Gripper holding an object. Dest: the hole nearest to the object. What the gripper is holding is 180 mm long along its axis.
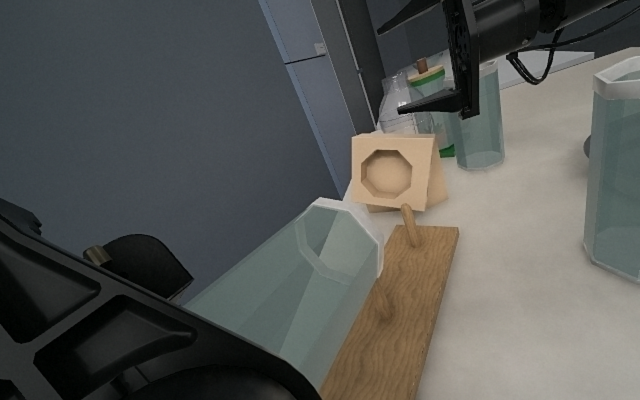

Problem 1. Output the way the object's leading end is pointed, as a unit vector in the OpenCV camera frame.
[0.52, -0.41, 0.75]

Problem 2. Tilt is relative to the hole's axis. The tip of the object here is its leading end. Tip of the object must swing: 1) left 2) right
1

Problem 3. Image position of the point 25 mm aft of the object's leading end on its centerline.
(325, 257)

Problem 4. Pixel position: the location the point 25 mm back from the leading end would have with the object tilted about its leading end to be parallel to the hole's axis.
(327, 255)

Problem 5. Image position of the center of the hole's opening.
(385, 174)

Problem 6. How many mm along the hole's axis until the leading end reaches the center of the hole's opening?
Can't tell exactly from this far: about 173 to 214 mm. A closer look would settle it.

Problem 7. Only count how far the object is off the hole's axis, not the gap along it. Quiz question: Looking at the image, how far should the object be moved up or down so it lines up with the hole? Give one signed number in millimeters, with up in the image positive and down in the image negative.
+5 mm

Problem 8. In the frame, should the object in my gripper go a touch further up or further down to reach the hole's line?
up

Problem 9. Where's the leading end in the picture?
(339, 240)

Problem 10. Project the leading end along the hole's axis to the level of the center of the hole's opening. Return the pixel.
(388, 178)

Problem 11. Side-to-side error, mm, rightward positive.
6 mm

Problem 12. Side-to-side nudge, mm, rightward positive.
-6 mm

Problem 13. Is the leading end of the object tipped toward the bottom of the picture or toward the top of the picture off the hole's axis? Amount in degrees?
6° up

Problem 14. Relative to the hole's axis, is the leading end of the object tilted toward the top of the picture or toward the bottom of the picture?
up
